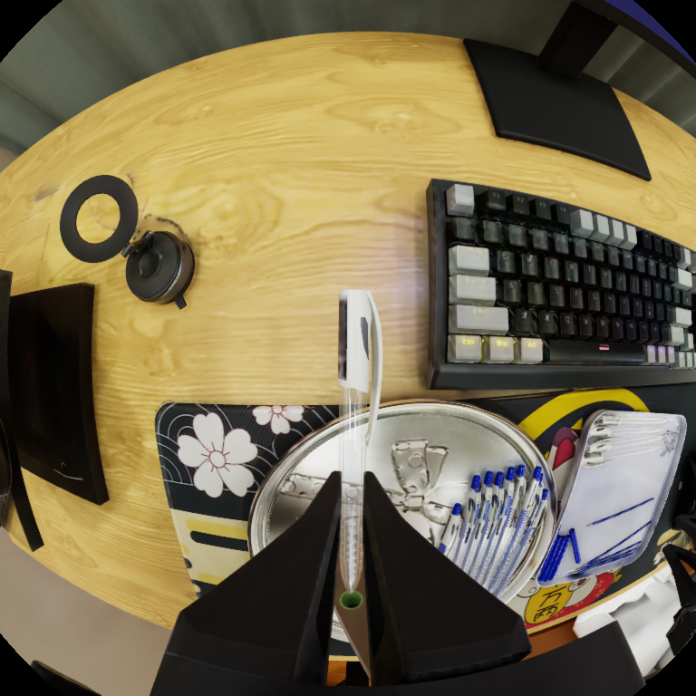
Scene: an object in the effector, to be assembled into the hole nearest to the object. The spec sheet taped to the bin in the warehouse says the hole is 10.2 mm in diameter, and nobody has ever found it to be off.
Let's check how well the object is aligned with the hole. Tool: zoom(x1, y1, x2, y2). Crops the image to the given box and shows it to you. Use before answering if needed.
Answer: zoom(320, 530, 430, 640)
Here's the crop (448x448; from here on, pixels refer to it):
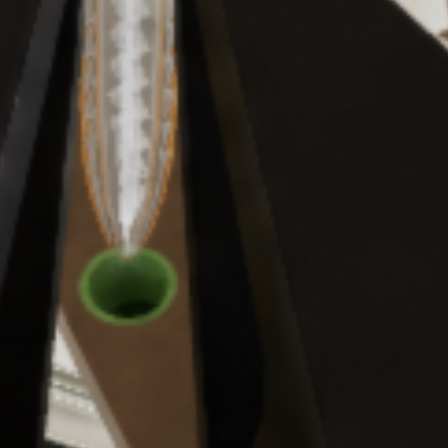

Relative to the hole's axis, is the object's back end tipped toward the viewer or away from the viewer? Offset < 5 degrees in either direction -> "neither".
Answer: away

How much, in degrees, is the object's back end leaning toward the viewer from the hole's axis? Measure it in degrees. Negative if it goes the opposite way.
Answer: -8

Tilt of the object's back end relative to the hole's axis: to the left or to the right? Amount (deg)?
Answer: 6 degrees right

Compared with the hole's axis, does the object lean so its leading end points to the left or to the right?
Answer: left

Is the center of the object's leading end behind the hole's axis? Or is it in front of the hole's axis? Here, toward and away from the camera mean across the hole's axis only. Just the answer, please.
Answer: in front

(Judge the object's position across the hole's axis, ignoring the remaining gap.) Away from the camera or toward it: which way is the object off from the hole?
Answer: toward
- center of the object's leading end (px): (126, 247)
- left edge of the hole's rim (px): (87, 291)
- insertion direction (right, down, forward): [0.09, 0.94, 0.33]
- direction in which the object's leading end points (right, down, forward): [0.00, 0.98, 0.18]
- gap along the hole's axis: 21.5 mm
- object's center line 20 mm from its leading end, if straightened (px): (110, 167)
